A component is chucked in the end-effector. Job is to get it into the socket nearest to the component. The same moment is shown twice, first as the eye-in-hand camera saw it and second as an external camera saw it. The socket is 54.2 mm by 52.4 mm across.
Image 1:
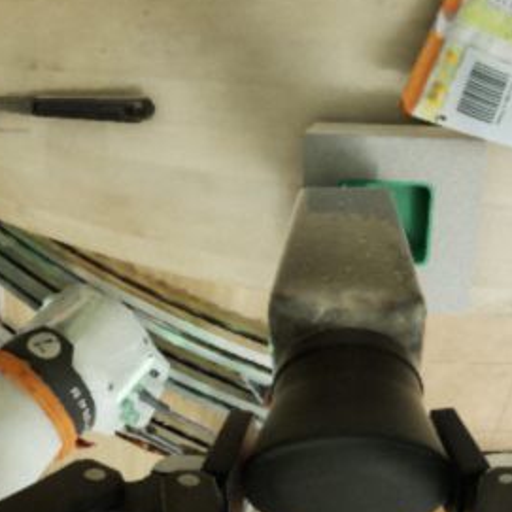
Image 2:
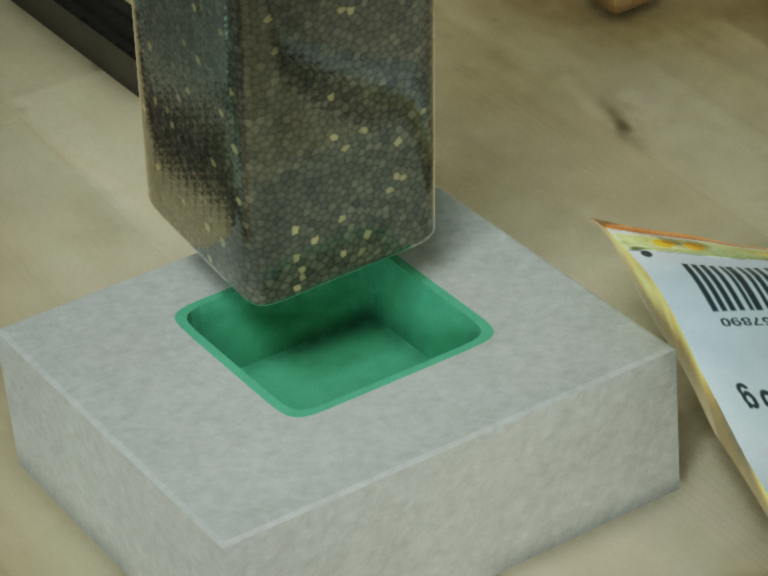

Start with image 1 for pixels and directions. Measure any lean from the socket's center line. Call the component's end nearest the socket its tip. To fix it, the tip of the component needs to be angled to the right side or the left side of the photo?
It needs to be angled to the right side.
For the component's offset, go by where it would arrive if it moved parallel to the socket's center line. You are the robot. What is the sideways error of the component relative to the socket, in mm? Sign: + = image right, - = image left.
-21.8 mm
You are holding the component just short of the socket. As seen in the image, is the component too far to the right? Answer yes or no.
No
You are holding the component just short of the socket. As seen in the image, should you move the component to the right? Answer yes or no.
Yes
